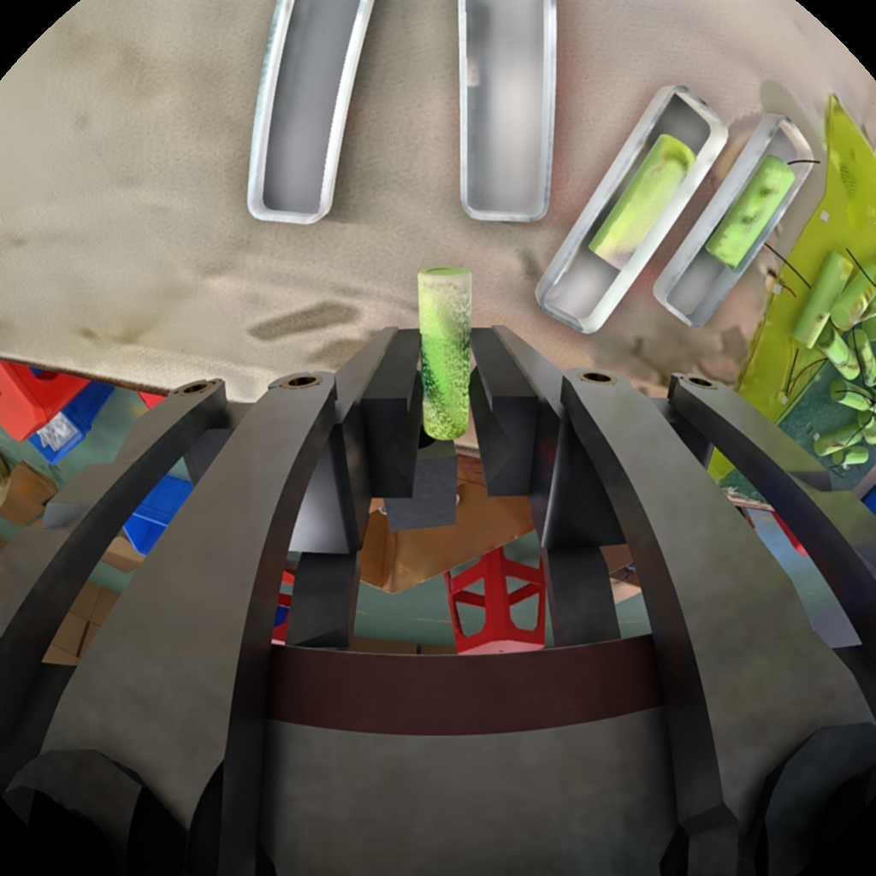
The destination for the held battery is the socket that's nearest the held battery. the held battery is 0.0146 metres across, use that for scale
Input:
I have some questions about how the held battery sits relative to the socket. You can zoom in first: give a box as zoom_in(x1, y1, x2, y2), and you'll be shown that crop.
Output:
zoom_in(310, 260, 550, 500)
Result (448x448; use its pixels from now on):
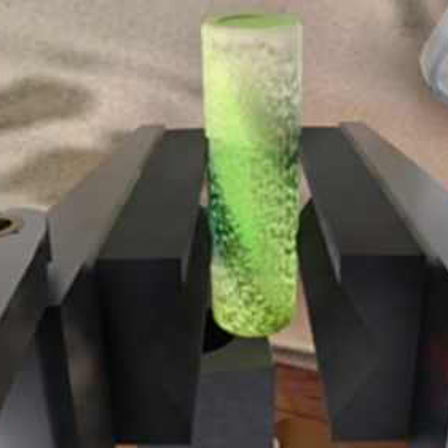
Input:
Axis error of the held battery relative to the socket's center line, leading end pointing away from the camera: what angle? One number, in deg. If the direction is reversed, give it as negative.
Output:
-8.3
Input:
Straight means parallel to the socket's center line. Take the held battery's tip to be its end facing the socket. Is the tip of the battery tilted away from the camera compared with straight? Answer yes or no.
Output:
no
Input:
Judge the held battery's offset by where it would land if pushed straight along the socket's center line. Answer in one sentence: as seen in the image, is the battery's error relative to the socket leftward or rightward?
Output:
Its error is rightward.
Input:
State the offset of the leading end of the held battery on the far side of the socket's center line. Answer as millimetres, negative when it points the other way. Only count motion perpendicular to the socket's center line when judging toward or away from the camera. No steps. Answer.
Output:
-5.8
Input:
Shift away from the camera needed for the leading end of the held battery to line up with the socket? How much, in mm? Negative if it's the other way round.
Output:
5.8
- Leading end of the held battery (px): [254, 314]
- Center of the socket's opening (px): [196, 322]
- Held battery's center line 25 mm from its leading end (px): [253, 186]
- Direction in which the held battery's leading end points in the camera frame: [0.02, 0.81, 0.58]
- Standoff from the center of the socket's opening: 6.7 mm
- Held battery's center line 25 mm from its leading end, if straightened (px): [253, 197]
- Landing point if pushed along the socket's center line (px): [254, 341]
